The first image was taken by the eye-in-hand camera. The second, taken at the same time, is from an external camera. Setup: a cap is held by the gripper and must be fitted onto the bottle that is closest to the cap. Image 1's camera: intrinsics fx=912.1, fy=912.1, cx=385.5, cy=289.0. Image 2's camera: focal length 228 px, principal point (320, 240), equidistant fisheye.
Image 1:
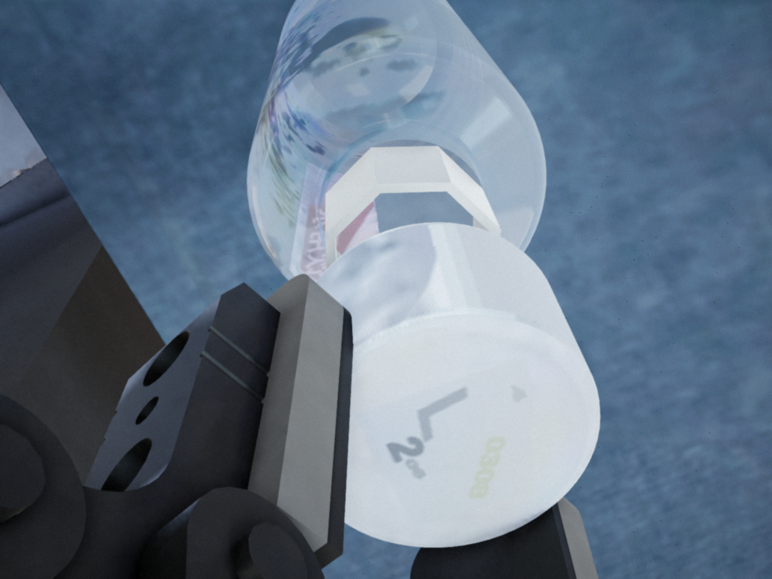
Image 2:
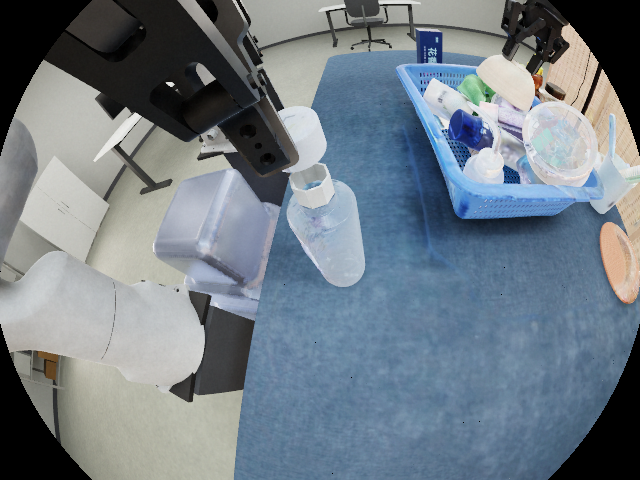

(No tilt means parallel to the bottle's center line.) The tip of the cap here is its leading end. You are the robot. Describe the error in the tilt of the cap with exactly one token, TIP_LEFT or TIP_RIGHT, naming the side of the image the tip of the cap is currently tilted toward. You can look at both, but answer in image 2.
TIP_RIGHT

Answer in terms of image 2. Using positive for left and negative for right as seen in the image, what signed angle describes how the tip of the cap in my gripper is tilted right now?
-2°

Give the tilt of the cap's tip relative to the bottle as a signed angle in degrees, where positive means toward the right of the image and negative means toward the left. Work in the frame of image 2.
+2°

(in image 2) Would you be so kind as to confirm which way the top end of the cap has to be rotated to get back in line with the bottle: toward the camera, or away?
Away
